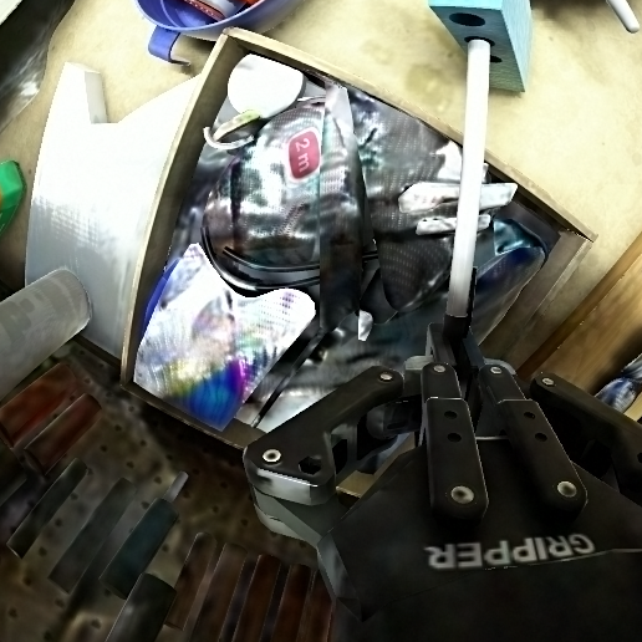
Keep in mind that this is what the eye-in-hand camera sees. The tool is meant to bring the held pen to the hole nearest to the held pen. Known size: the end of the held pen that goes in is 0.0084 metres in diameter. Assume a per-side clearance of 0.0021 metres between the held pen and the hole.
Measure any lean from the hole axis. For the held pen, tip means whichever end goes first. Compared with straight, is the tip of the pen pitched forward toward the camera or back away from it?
The tip is pitched back away from the camera.

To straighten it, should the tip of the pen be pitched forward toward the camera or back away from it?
The tip should be pitched forward toward the camera.

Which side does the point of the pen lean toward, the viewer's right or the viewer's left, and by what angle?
The viewer's left, 4.1°

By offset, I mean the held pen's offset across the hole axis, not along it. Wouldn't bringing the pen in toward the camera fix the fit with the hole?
No

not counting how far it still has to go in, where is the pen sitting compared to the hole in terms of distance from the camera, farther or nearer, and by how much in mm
nearer, 3.5 mm
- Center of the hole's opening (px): (479, 41)
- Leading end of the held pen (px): (479, 43)
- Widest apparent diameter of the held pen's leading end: 22 px
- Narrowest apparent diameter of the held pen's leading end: 8 px
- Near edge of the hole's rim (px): (480, 36)
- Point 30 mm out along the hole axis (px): (470, 108)
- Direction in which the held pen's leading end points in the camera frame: [0.06, -0.92, -0.39]
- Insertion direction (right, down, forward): [0.11, -0.87, -0.48]
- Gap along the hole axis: 0.19 cm
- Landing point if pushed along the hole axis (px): (479, 39)
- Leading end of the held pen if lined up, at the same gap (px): (479, 45)
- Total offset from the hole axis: 0.35 cm
